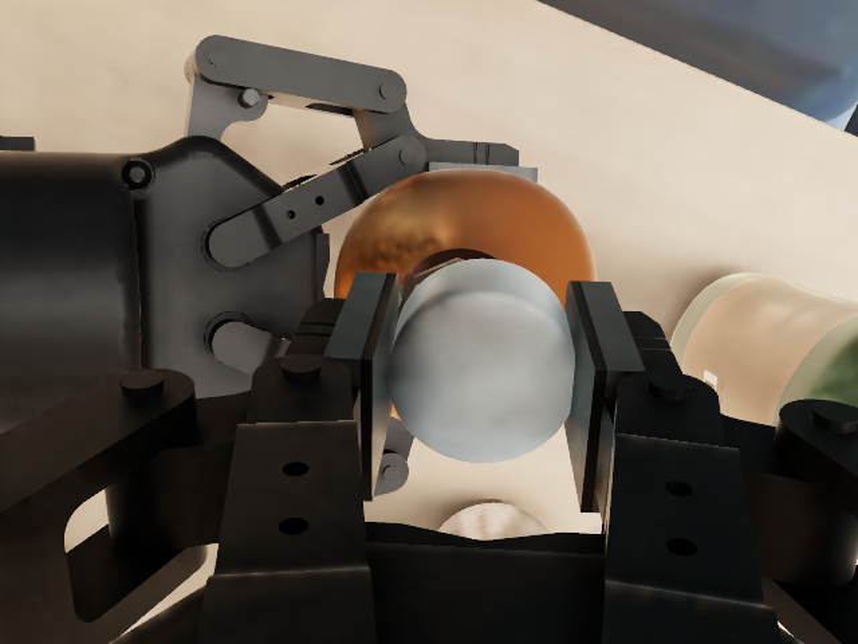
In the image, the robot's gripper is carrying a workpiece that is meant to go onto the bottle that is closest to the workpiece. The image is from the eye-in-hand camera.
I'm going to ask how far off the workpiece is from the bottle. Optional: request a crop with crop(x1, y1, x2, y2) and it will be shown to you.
crop(270, 200, 600, 530)
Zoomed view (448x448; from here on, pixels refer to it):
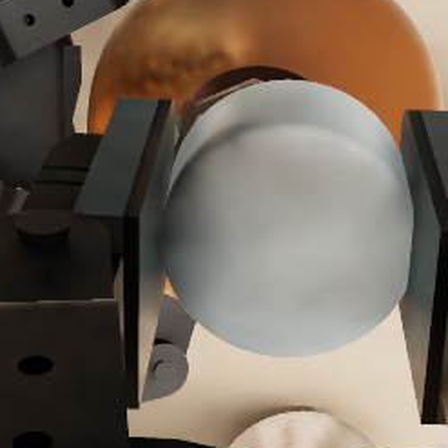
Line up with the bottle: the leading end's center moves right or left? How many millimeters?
Left, 5 mm
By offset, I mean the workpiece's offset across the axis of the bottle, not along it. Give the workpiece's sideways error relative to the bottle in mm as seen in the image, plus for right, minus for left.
+5 mm
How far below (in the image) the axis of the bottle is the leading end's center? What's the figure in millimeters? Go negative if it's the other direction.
0
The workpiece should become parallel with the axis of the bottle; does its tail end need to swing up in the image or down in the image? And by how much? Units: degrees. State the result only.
Up, 16°
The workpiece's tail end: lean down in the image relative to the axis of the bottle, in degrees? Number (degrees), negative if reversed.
16
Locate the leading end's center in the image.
[288, 188]
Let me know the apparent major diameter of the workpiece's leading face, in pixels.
235 px
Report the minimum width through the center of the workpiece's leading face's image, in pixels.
215 px
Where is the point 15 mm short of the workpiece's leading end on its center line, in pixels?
[288, 240]
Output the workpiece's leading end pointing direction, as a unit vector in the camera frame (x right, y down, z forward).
[0.05, -0.38, 0.92]
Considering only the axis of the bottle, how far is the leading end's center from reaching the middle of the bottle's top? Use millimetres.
Hard to tell from nearly end-on: roughly 7 to 26 mm. A look from the side would help.
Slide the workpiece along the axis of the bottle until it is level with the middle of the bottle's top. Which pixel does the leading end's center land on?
[288, 171]
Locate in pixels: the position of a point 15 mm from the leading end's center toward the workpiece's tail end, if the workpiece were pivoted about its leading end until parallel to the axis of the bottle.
[287, 206]
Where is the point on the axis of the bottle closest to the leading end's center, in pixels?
[247, 186]
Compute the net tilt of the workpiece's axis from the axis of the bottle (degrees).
16°
